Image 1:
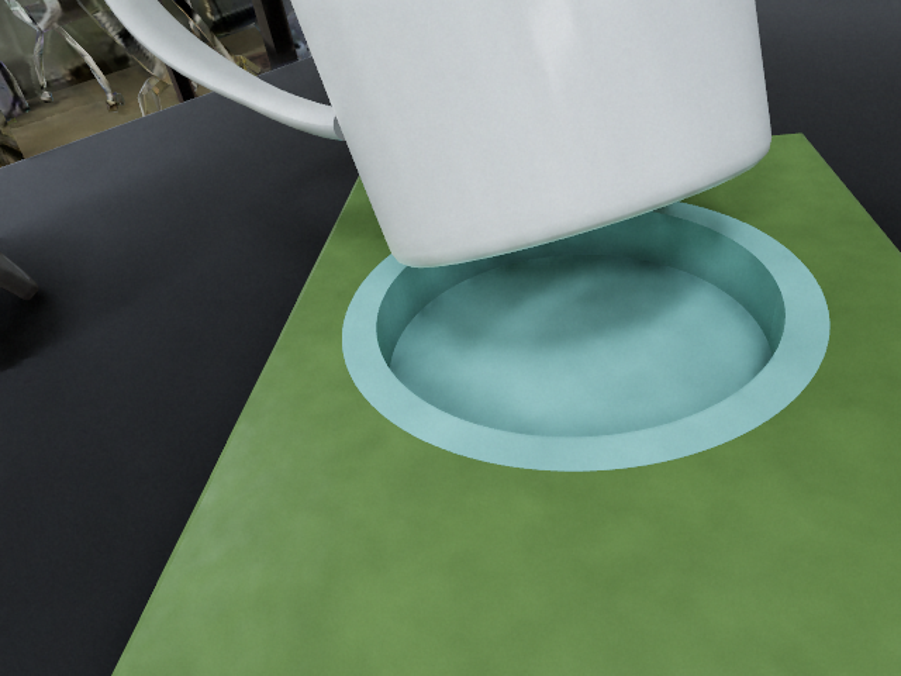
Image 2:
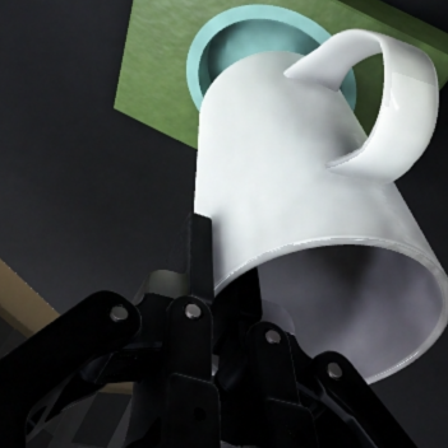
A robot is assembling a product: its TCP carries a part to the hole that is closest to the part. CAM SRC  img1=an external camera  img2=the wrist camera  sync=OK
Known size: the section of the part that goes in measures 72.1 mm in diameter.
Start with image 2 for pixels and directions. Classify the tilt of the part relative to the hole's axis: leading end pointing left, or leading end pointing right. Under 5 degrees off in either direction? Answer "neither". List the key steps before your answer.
Leading end at (269, 115)
50 mm back along its center line: (284, 178)
If it were straight, that would be at (236, 182)
The difference has a component of 40.4 px right
At about 2.33 px/mm, that's 40.4 / 2.33 = 17.3 mm
Its back end leans asin(17.3 / 50) = 20° that way, so its leading end points left
Answer: left
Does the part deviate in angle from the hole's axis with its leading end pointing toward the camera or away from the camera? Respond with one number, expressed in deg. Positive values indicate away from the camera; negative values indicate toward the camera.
+14
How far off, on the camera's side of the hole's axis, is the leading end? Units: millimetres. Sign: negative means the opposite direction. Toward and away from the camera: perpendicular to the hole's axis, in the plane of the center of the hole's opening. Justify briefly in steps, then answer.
Image 2: leading end at (269, 115), hole at (267, 89)
Image 1: leading end at (572, 209), hole at (568, 296)
Let g be the gap along the axis, d the offset away from image 2's camera, and s the offset to the right in image 2
s ≈ 6.7 mm
In image 2 it looks 10.4 mm out along the axis: 0.61 g + 0.79 d - 0.02 s = 10.4
In image 1 it looks 16.5 mm out along the axis: 0.82 g + 0.57 s = 16.5
Solving: g = 15.5 mm, d = 1.4 mm
Answer: -1.4
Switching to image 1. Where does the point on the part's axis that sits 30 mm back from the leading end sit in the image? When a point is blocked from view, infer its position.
(528, 48)
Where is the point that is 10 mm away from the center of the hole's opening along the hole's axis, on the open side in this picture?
(566, 252)
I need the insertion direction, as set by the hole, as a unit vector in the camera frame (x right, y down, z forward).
[0.14, 0.79, 0.60]
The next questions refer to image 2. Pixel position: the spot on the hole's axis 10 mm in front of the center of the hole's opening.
(261, 100)
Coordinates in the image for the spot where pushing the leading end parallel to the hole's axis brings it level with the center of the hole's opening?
(278, 97)
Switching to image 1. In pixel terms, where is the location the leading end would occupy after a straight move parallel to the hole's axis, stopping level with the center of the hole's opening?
(574, 277)
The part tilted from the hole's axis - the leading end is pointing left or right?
right
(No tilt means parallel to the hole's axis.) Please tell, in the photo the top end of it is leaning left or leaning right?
left
